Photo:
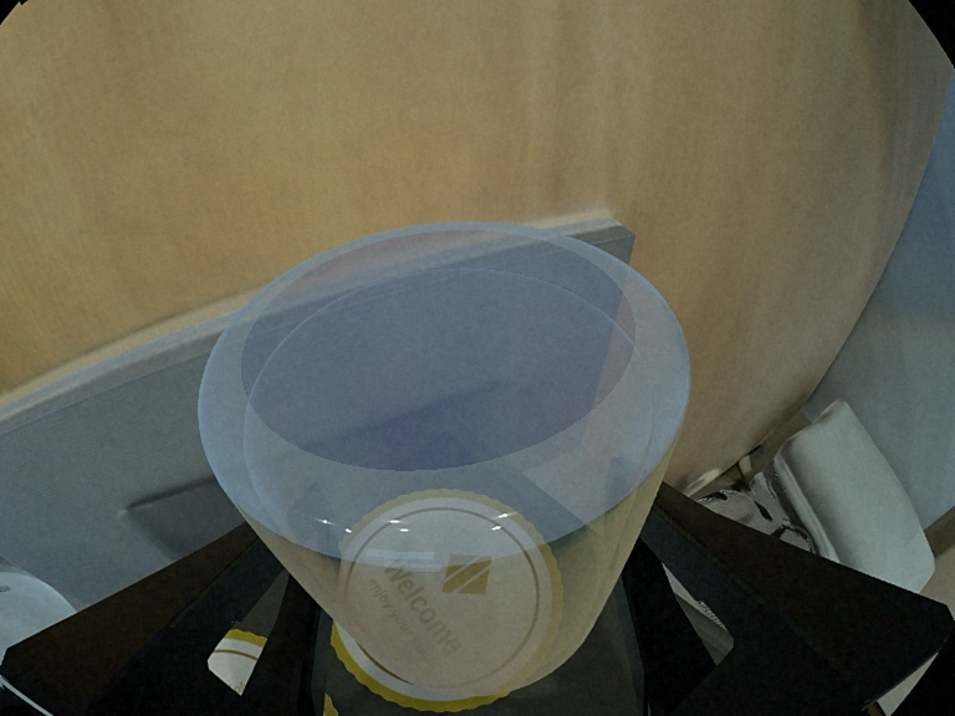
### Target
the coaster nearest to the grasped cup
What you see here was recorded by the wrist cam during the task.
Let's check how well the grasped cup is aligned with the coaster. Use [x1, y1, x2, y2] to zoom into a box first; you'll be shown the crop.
[210, 146, 780, 716]
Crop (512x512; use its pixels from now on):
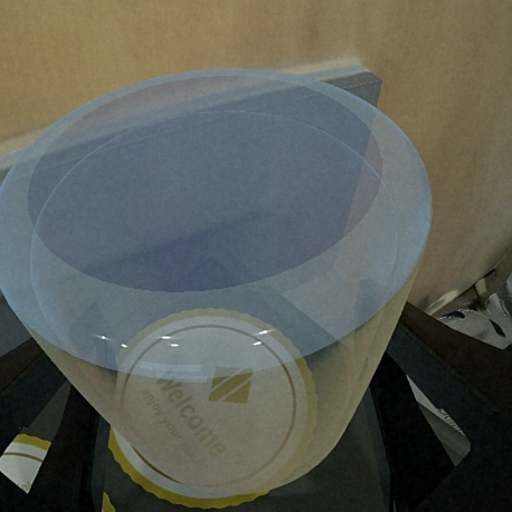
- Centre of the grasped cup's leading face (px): [235, 377]
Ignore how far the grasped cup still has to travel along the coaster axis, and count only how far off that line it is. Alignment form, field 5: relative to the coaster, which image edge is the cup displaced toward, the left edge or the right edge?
Right edge
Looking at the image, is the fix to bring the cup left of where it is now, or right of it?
The fix is to bring it left.
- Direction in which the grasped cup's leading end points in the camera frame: [0.05, 0.77, 0.63]
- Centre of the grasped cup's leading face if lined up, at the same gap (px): [198, 378]
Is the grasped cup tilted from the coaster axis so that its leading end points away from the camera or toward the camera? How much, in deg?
Toward, 5 degrees
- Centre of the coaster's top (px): [206, 401]
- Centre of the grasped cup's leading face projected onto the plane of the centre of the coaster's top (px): [237, 400]
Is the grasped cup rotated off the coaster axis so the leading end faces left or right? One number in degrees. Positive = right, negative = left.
1
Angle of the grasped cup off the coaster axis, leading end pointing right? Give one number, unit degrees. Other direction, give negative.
1
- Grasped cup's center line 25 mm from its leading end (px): [228, 338]
